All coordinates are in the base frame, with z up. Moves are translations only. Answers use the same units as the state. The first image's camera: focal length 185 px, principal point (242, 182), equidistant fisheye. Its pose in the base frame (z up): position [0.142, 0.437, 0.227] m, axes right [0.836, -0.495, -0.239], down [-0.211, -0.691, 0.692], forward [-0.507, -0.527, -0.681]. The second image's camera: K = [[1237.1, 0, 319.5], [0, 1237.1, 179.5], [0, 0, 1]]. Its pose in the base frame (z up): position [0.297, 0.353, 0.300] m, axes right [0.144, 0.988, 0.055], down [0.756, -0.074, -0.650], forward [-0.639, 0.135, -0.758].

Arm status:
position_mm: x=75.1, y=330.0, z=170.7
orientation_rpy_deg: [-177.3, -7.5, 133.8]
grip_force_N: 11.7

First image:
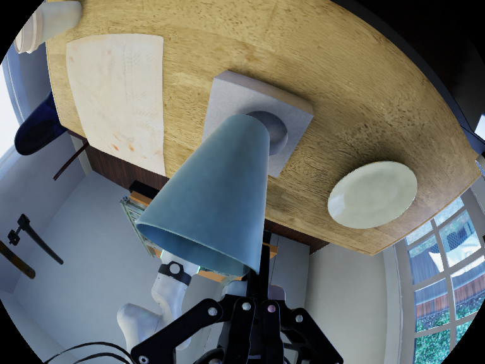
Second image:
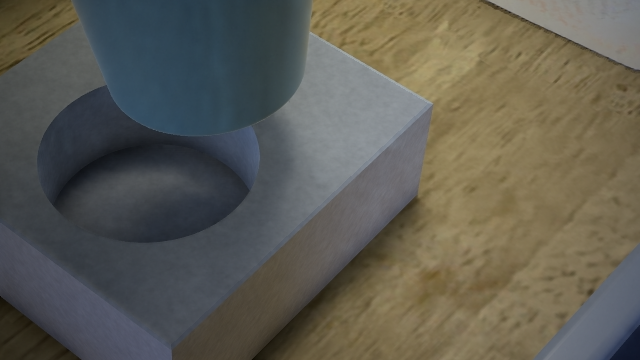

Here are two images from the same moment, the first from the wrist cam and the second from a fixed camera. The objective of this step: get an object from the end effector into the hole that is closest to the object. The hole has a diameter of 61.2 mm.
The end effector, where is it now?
x=75.1, y=330.0, z=170.7
